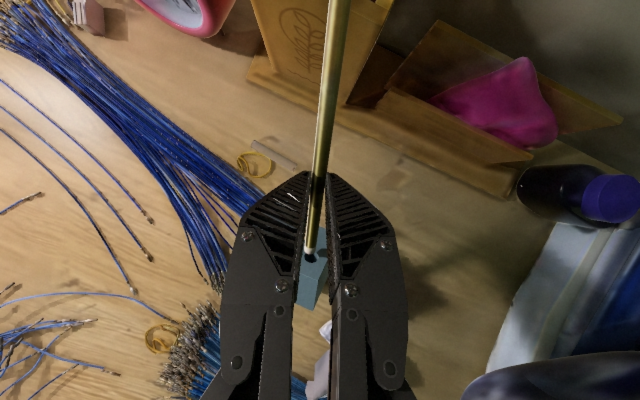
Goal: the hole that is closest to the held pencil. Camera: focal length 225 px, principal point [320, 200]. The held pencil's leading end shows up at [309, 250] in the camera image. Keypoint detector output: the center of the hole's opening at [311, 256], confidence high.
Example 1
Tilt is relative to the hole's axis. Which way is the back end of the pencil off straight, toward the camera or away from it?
Away from the camera, by 4°.

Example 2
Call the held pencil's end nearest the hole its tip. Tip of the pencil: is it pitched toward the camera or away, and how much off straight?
Toward, 4°

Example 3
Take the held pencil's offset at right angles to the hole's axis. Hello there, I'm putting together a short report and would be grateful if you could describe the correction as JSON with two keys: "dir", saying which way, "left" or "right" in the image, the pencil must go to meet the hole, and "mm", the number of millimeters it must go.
{"dir": "right", "mm": 1.7}

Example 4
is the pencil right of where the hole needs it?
no

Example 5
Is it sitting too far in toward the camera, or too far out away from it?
Too far out away from it

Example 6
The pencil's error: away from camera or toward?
Away from the camera.
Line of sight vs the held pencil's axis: 42°
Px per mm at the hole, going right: 1.3
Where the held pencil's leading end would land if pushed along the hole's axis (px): [309, 254]
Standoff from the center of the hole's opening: 5.0 mm
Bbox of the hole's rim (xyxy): [304, 251, 318, 262]
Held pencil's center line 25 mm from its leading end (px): [312, 225]
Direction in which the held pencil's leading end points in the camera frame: [-0.11, 0.81, 0.57]

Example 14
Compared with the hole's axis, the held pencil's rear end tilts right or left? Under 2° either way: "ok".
ok
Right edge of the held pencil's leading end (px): [315, 251]
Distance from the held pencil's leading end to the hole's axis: 2.4 mm
